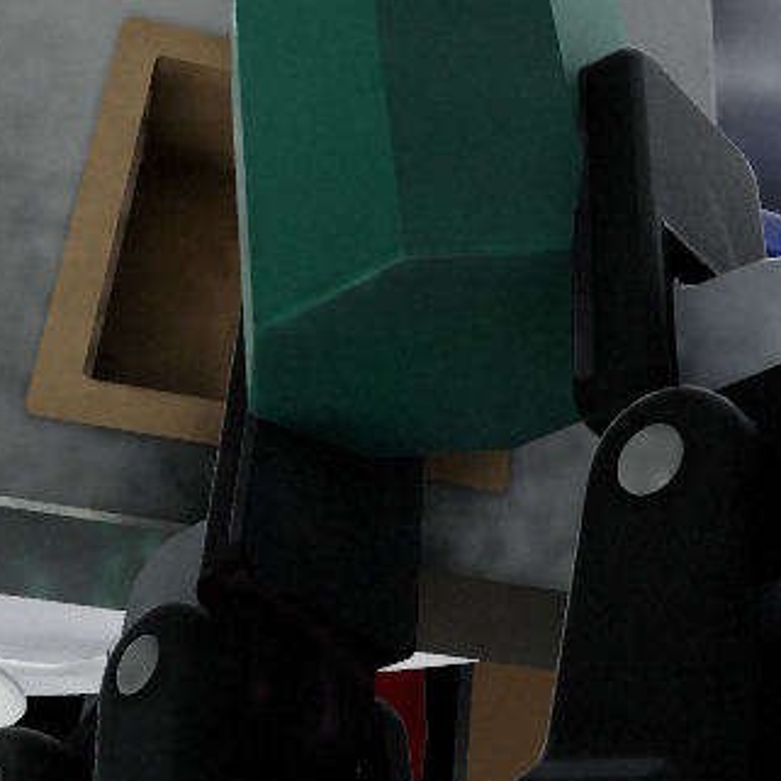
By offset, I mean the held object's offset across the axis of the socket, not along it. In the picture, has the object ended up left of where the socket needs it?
No
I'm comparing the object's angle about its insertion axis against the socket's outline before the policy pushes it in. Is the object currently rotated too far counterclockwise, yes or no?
Yes.
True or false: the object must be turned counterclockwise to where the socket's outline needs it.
False
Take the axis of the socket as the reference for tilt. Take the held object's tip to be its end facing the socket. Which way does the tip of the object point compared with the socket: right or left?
Right
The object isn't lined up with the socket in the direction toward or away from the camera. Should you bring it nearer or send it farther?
Farther
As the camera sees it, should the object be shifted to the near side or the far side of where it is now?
the far side
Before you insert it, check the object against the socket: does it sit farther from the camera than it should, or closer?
Closer
